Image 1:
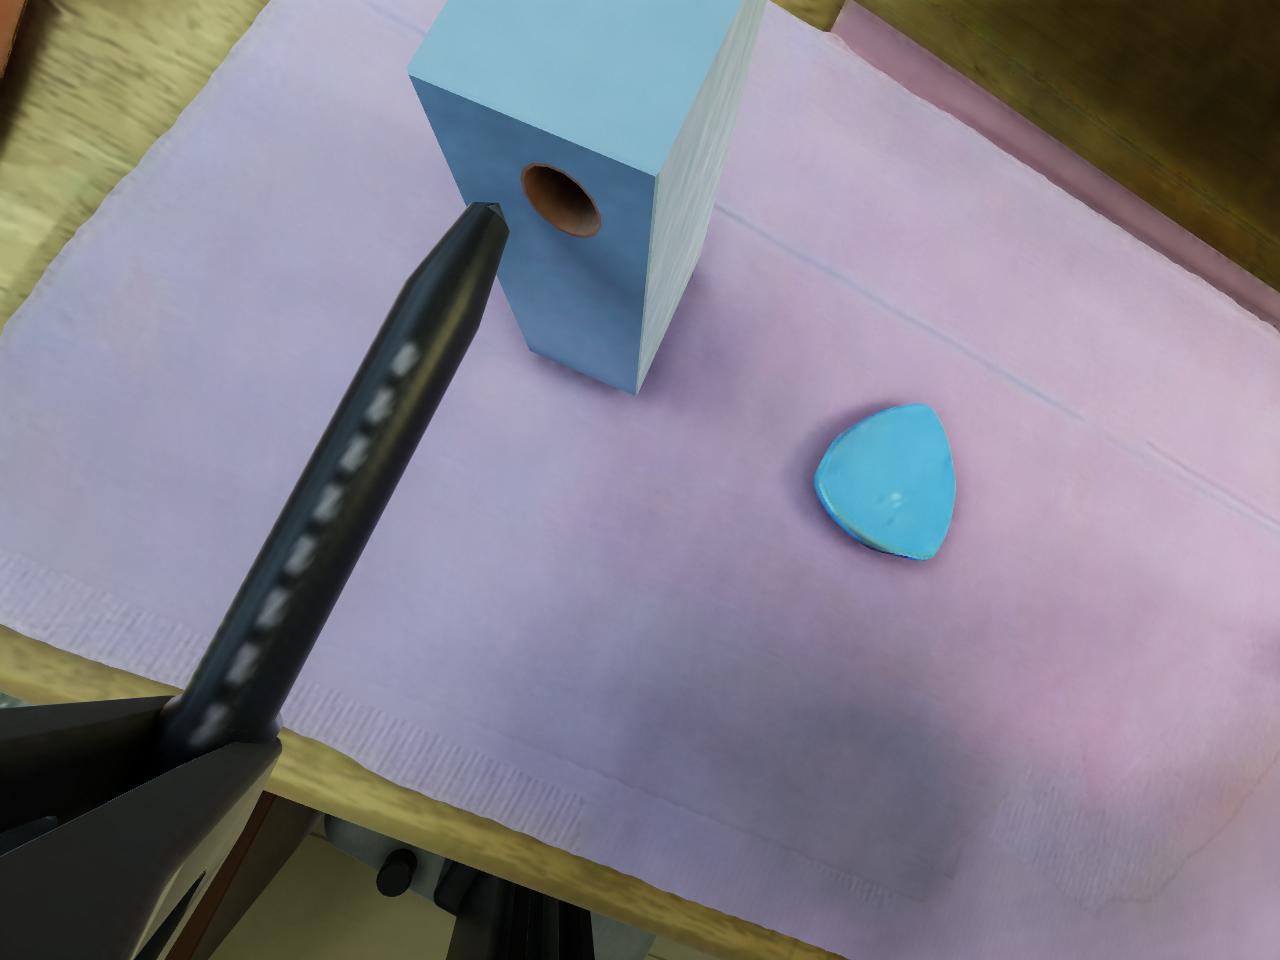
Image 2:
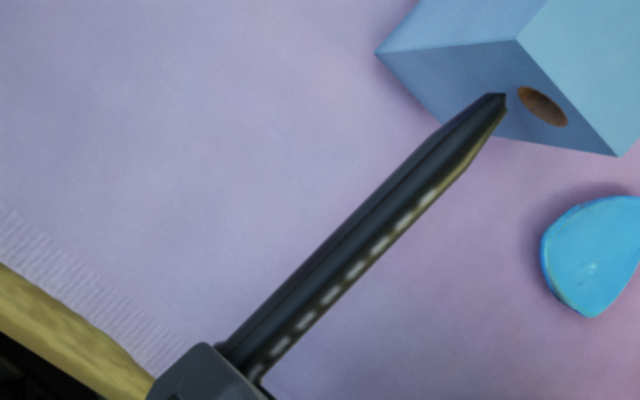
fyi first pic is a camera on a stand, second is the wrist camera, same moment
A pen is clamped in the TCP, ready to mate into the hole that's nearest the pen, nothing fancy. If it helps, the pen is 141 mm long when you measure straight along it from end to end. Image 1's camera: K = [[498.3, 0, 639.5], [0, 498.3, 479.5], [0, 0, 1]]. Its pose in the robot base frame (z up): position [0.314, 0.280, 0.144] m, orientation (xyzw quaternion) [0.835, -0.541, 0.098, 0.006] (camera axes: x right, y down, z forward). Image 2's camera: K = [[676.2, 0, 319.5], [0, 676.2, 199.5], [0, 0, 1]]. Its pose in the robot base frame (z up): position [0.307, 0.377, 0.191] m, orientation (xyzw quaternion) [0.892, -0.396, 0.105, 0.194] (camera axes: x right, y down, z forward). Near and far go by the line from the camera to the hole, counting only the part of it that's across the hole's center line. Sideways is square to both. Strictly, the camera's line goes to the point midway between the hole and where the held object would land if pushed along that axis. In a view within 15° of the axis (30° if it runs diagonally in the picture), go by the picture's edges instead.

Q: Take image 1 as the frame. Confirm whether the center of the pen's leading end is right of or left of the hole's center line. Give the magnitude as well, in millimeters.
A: 7.3 mm left
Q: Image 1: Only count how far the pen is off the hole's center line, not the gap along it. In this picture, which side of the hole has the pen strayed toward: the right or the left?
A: It has strayed toward the left.
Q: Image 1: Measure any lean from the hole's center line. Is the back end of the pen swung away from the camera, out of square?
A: Yes
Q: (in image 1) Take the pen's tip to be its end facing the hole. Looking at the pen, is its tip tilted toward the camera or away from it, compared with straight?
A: toward
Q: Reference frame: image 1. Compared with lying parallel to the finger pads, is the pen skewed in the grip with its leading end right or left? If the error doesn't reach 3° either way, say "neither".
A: neither
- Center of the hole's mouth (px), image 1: (561, 203)
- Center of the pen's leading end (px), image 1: (498, 202)
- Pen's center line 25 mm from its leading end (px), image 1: (416, 356)
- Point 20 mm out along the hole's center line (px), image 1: (500, 322)
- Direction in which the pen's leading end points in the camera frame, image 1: [0.43, -0.90, 0.10]
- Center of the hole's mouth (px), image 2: (542, 106)
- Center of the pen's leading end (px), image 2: (505, 92)
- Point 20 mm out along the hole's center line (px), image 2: (478, 178)
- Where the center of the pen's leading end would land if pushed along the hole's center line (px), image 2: (517, 79)
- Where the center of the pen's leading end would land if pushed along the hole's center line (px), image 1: (509, 182)
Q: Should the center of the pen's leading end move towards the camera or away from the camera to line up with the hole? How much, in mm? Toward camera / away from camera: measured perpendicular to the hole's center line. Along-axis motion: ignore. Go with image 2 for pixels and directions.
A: 3.3 mm away
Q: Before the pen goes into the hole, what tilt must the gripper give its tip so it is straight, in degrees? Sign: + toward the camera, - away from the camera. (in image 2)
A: -2°
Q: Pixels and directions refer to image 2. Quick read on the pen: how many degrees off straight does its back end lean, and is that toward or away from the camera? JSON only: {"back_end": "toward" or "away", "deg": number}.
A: {"back_end": "away", "deg": 2}
